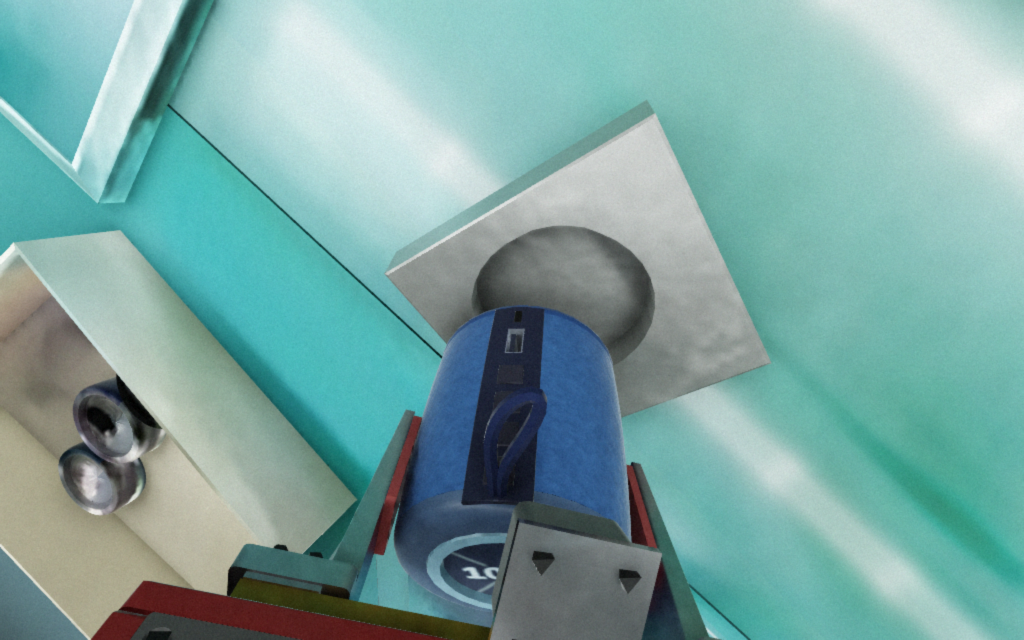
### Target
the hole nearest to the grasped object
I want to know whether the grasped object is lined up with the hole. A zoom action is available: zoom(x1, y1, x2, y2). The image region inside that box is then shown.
zoom(260, 170, 720, 630)
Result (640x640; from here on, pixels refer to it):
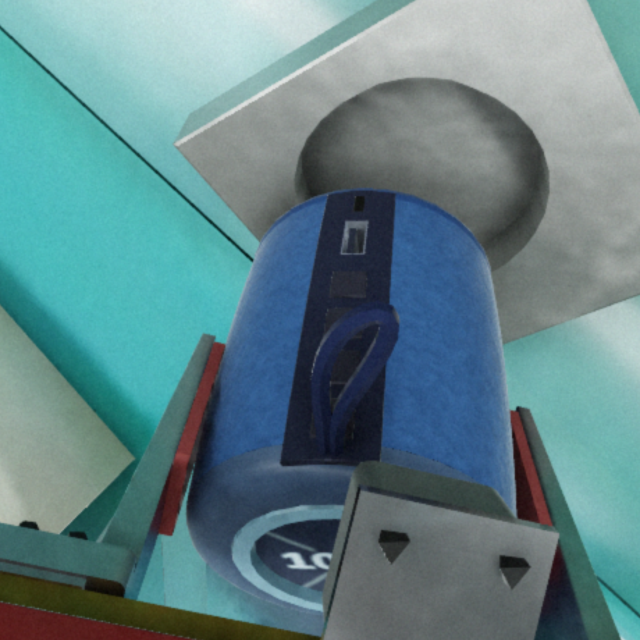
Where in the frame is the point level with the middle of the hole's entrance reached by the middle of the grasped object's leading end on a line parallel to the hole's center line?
[372, 262]
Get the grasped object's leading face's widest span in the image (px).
235
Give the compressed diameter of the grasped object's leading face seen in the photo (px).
167
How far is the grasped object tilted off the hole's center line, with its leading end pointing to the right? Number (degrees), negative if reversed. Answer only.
1
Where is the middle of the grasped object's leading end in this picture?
[371, 279]
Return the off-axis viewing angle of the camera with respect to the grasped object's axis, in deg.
45
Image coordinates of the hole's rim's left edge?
[292, 189]
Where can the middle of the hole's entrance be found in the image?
[419, 194]
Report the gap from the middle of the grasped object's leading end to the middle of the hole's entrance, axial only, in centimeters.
0.8
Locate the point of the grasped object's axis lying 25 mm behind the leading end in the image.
[366, 340]
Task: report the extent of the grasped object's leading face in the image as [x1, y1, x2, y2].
[255, 186, 489, 354]
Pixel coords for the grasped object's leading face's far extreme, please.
[370, 354]
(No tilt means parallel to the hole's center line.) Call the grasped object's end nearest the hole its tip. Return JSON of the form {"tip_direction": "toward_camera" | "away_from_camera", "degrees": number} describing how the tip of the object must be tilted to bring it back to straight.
{"tip_direction": "away_from_camera", "degrees": 3}
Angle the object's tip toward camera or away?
away
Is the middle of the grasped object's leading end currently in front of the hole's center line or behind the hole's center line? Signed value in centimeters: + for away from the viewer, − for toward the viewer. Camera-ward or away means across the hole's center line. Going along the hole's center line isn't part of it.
2.7
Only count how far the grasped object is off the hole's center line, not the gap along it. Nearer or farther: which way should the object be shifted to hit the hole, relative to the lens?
Nearer
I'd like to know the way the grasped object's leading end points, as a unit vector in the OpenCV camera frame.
[0.08, -0.63, 0.77]
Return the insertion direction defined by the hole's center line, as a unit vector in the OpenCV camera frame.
[0.08, -0.58, 0.81]
